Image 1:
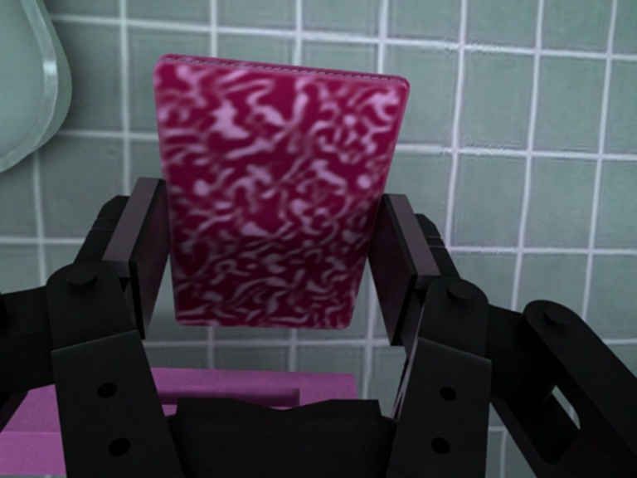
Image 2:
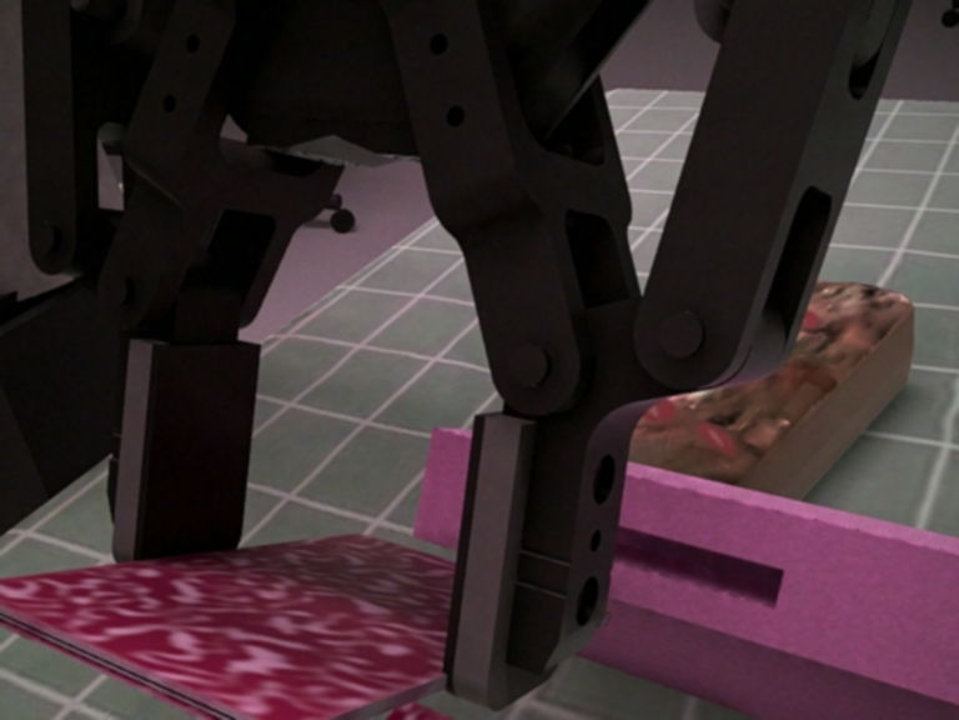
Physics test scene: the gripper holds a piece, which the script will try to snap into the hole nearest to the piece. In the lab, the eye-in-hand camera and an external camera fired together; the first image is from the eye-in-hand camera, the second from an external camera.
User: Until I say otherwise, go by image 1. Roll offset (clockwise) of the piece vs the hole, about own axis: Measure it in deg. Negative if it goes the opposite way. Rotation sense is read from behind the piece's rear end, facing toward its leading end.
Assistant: 0

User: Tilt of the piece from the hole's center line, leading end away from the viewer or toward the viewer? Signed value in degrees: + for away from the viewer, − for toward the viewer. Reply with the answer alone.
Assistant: -1

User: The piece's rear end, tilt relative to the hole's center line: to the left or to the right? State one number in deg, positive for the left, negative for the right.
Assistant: 1

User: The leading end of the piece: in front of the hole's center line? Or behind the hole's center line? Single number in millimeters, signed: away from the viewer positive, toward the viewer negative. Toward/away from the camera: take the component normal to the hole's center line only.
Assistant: 6.7

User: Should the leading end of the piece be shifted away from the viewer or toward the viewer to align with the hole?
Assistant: toward
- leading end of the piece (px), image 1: (264,325)
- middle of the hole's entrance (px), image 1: (213,395)
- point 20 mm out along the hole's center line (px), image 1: (213,363)
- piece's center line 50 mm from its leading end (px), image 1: (274,206)
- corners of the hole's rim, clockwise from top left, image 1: (125,384), (299,388), (300,407), (120,403)
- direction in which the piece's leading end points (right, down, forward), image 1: [-0.13, 0.75, 0.64]
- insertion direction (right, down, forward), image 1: [-0.14, 0.74, 0.66]
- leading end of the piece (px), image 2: (479,574)
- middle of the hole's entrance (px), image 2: (629,547)
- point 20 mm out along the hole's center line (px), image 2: (589,555)
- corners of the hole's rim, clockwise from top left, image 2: (503,494), (783,569), (776,609), (497,529)
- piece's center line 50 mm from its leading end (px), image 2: (308,612)
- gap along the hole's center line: 32.4 mm
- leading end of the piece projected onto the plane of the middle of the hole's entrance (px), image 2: (555,560)
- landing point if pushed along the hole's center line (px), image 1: (258,380)

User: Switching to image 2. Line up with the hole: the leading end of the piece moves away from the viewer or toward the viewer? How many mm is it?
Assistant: toward, 17.4 mm

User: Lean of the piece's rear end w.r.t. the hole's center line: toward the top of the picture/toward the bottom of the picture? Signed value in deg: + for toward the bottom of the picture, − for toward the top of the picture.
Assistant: 1

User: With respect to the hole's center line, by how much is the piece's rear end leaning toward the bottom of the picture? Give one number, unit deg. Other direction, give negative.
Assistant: 1
